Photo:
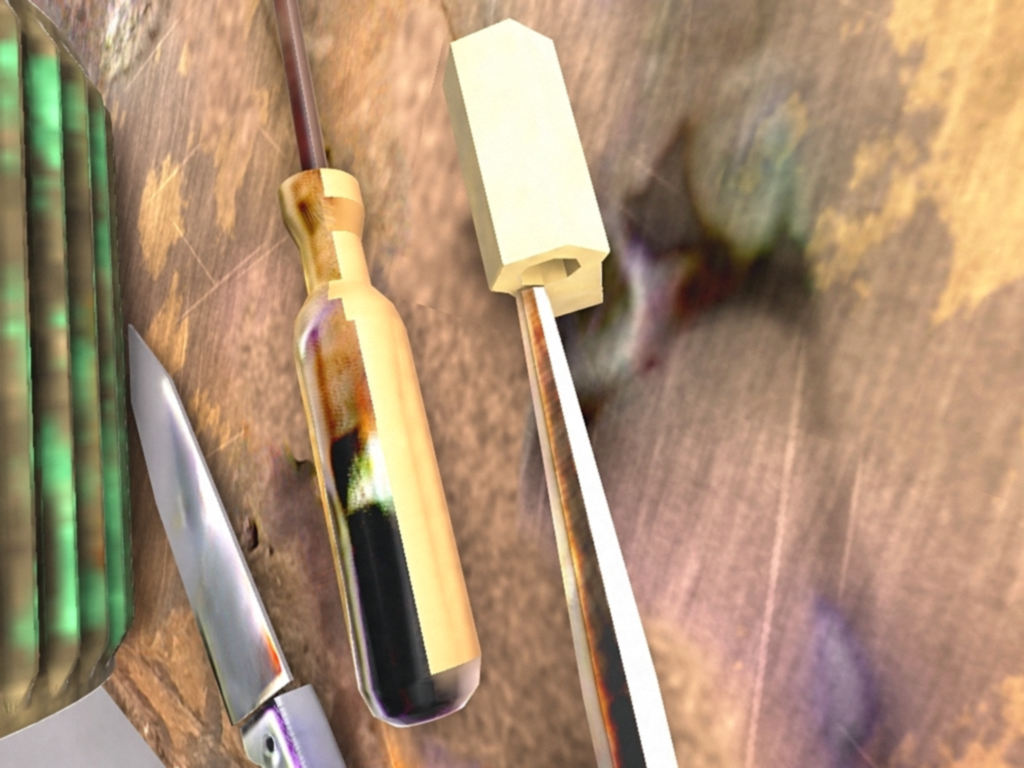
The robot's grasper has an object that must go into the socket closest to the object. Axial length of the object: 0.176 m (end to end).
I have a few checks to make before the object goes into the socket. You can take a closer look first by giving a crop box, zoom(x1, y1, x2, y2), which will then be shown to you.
zoom(410, 260, 630, 480)
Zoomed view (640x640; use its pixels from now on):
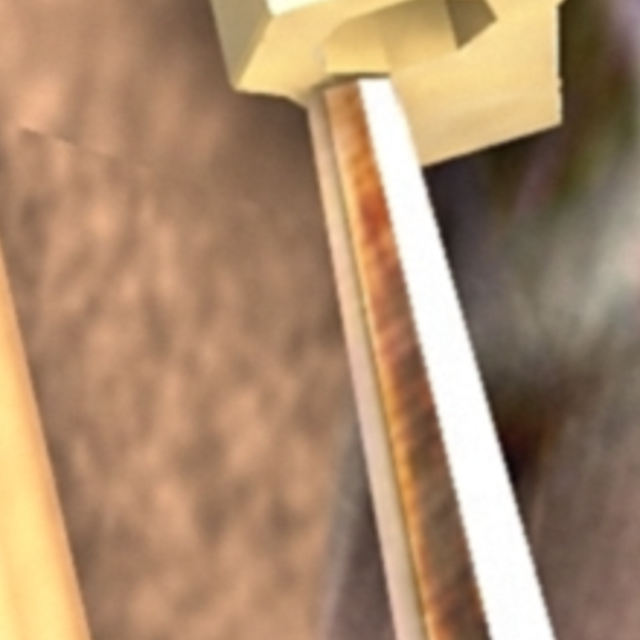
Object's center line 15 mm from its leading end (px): [402, 321]

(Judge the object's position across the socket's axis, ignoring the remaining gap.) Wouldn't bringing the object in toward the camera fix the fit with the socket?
Yes

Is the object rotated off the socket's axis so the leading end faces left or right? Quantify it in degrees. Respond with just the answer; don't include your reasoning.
1.0 degrees right

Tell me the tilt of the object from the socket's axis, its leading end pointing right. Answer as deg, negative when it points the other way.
1.0
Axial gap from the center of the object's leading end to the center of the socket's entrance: 1.0 mm
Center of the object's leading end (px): [352, 96]
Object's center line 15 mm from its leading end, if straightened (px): [406, 319]
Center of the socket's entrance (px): [403, 35]
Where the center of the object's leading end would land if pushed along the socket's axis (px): [348, 81]
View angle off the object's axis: 72.3 degrees
